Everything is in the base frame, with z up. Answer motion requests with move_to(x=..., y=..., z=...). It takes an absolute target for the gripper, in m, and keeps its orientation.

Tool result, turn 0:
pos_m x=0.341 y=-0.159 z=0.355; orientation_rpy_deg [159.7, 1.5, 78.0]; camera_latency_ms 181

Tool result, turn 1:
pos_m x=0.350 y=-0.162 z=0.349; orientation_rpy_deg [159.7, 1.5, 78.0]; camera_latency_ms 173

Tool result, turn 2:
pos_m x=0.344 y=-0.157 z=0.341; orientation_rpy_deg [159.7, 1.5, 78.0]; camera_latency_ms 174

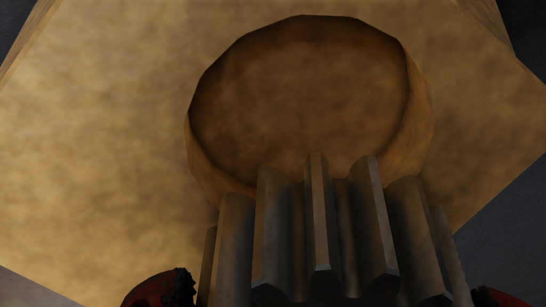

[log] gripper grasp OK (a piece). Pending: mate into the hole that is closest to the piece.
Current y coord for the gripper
-0.157
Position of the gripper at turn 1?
x=0.350 y=-0.162 z=0.349
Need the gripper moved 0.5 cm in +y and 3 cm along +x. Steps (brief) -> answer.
Now at x=0.344 y=-0.157 z=0.341
Move by x=0.030 y=0.005 z=0.000
x: 0.344 + 0.030 = 0.374
y: -0.157 + 0.005 = -0.152
z: 0.341 + 0.000 = 0.341
Final answer: move_to(x=0.374, y=-0.152, z=0.341)
